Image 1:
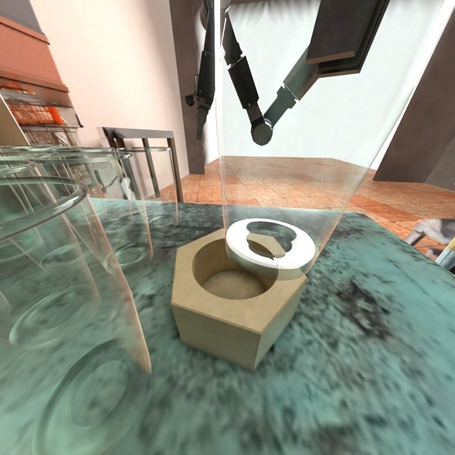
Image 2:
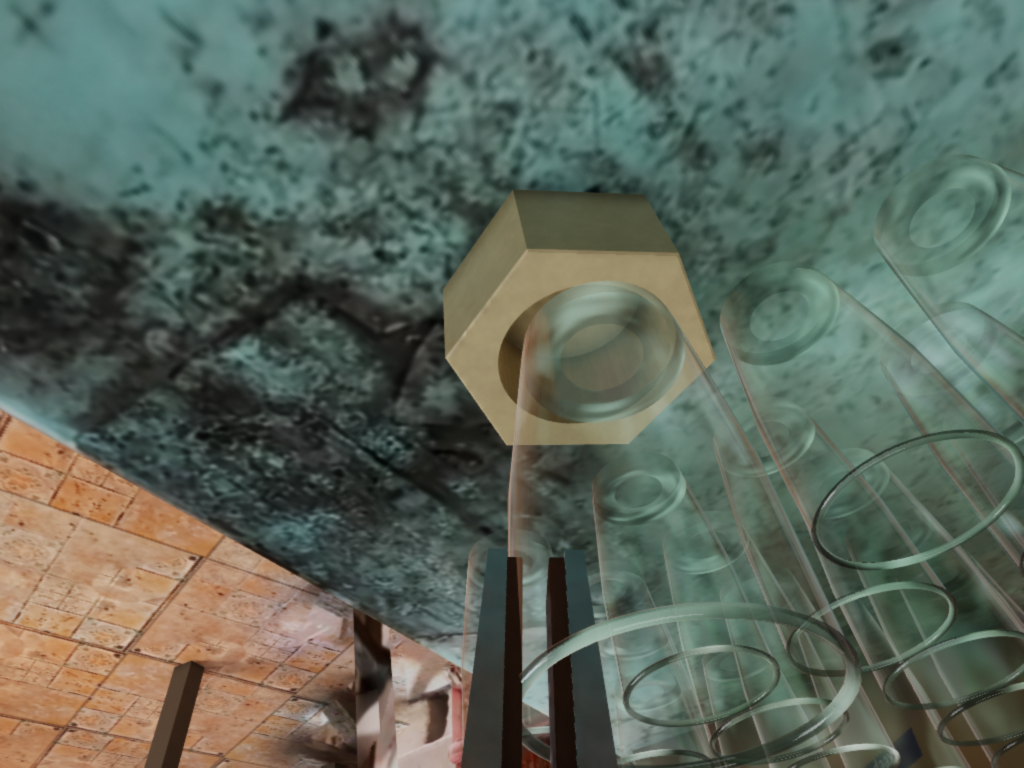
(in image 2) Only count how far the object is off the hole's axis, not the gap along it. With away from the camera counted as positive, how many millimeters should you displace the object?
21 mm
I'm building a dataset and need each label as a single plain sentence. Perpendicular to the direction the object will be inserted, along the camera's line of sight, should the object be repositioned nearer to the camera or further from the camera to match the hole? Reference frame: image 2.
It should be repositioned further from the camera.
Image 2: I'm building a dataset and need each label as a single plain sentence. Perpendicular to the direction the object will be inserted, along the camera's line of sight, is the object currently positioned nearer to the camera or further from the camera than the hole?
It is positioned nearer to the camera.
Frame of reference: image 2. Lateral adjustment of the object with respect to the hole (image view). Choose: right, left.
Left
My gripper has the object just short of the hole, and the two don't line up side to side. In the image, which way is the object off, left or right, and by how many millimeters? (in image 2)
Right, 6 mm
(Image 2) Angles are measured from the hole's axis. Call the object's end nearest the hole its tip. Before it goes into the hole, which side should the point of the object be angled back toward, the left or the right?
It should be angled back toward the left.
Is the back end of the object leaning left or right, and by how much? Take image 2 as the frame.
Left, 3°
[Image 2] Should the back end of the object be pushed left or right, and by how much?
Right, 3°
